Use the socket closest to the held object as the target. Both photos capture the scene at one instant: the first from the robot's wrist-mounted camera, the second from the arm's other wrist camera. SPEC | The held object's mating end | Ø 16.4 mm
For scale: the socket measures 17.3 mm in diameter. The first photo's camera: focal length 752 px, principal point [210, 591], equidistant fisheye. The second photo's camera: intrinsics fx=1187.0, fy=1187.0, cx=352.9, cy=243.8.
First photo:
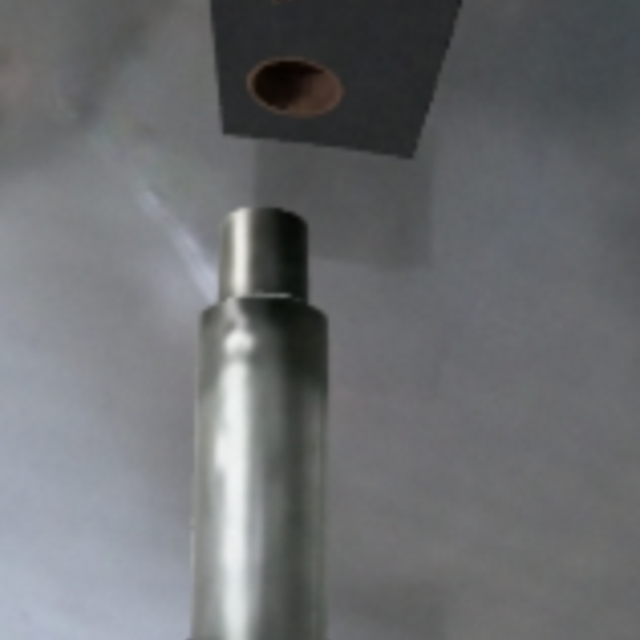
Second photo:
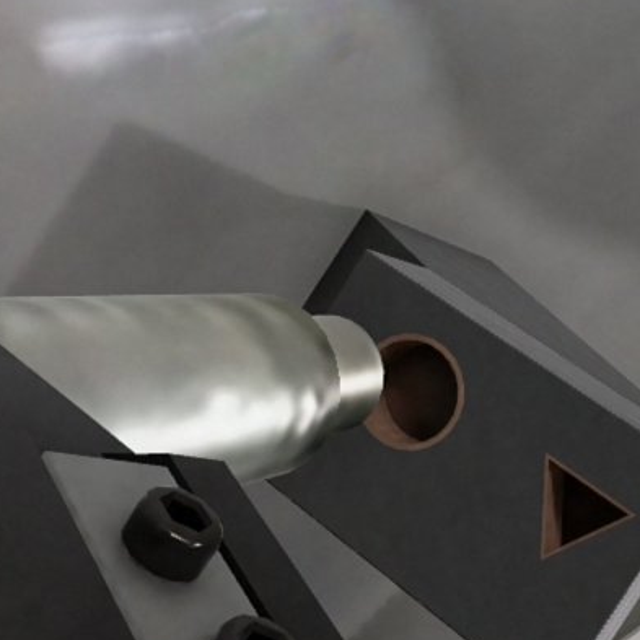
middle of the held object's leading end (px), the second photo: [329, 374]
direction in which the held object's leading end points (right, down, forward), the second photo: [0.45, 0.03, 0.89]
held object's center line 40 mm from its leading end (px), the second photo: [159, 399]
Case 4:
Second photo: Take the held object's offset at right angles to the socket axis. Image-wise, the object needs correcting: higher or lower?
Lower
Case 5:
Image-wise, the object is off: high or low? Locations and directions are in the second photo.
High
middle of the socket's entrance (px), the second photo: [408, 391]
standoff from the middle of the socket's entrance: 3.54 cm
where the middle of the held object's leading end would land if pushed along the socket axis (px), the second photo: [415, 380]
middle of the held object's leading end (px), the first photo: [263, 229]
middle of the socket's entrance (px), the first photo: [294, 88]
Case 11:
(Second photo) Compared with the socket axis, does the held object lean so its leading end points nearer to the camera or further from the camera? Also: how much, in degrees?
nearer, 4°
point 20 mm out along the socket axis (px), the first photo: [284, 163]
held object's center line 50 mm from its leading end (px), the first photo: [261, 494]
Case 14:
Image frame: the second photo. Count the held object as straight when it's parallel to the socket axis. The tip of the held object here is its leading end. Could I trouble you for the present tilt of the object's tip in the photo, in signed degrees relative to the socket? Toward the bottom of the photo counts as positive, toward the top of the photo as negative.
-6°
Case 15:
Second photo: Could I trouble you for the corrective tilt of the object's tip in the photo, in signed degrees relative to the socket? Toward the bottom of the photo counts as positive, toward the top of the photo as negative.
+6°
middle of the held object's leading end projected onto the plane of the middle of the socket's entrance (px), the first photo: [283, 87]
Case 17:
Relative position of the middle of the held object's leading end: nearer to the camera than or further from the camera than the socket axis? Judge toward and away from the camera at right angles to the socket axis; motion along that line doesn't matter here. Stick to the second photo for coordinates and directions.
nearer
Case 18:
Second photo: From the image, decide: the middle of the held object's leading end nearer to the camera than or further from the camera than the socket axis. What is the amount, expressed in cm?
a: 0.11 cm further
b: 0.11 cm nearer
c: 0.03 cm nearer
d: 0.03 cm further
b
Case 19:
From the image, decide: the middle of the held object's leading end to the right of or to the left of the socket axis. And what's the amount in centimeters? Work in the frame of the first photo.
left, 0.23 cm
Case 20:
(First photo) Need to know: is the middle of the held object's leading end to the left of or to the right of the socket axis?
left
